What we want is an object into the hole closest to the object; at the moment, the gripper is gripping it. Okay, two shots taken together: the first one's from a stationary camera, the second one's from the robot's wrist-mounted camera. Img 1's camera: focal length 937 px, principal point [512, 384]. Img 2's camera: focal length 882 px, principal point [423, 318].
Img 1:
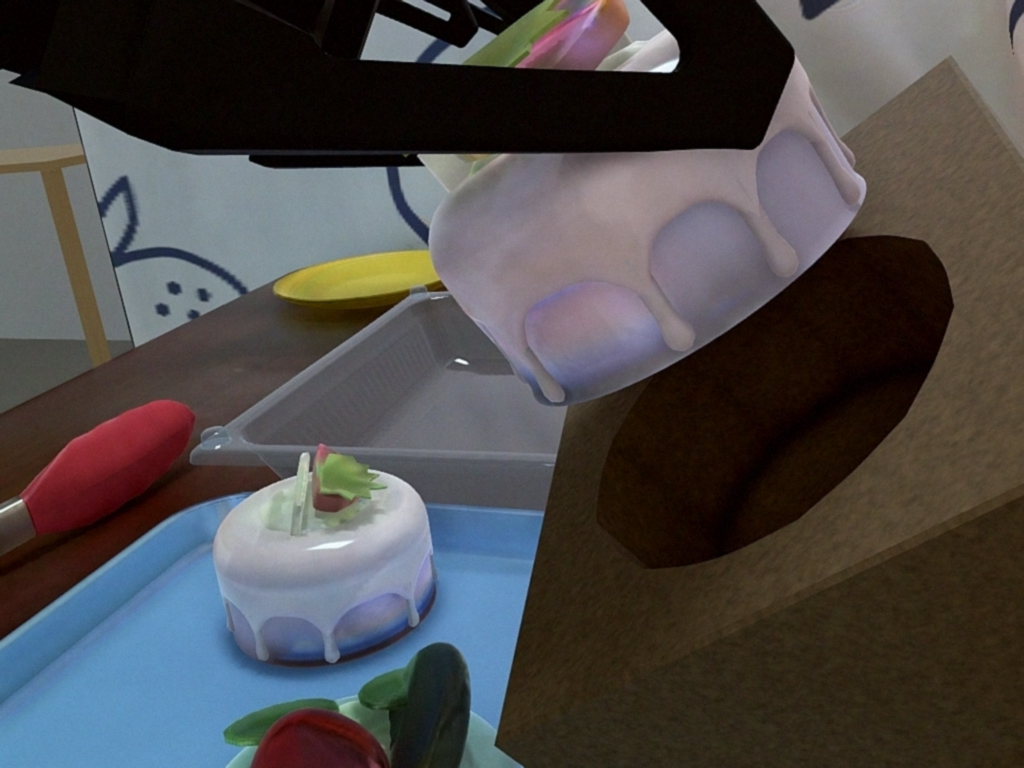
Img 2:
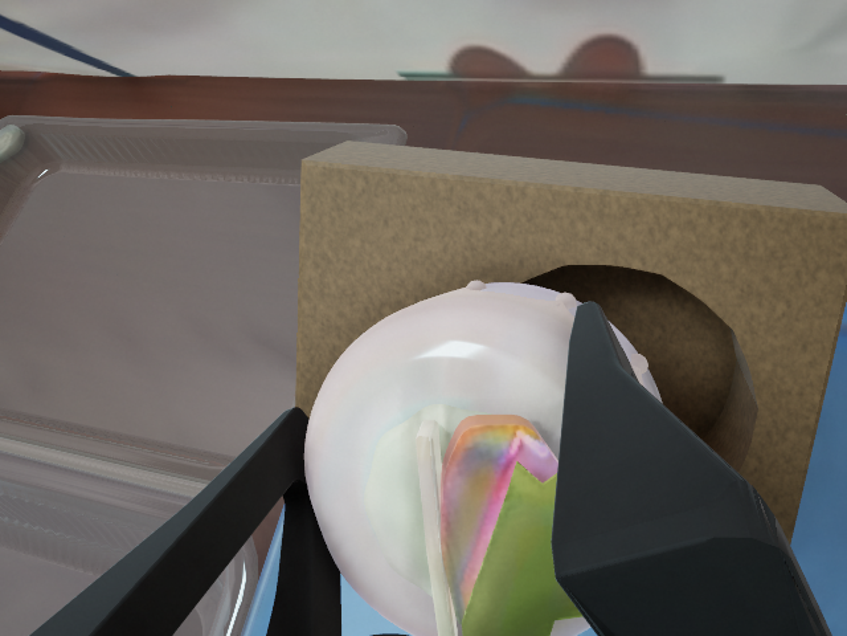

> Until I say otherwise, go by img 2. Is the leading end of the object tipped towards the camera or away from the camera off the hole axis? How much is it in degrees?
7.3 degrees away
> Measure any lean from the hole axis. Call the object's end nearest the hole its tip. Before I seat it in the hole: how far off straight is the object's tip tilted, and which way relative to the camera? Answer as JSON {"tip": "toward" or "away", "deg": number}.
{"tip": "away", "deg": 7.3}
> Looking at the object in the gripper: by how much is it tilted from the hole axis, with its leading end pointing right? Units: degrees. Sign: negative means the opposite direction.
+8.9
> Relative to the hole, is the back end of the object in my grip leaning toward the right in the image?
No
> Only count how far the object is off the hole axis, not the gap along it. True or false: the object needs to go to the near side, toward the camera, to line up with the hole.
True
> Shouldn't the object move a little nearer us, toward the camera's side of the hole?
Yes
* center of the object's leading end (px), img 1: [687, 287]
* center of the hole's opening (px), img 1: [752, 391]
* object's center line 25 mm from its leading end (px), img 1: [607, 168]
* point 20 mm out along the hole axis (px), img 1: [671, 310]
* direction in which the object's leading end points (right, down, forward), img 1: [0.58, 0.78, 0.23]
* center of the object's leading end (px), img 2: [508, 436]
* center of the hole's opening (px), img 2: [595, 412]
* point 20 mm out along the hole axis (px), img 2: [595, 451]
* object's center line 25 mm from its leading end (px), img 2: [476, 473]
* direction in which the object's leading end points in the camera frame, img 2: [0.32, -0.16, 0.93]
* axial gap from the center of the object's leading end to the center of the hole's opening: 14 mm
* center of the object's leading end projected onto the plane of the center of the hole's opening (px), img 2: [514, 410]
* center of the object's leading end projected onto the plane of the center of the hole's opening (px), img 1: [739, 339]
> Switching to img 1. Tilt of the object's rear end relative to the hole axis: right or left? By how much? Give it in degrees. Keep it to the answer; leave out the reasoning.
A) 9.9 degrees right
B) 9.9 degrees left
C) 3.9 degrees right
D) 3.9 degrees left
A
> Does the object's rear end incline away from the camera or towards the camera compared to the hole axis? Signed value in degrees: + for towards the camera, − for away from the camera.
-5.8
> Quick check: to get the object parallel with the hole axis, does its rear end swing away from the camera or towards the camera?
towards
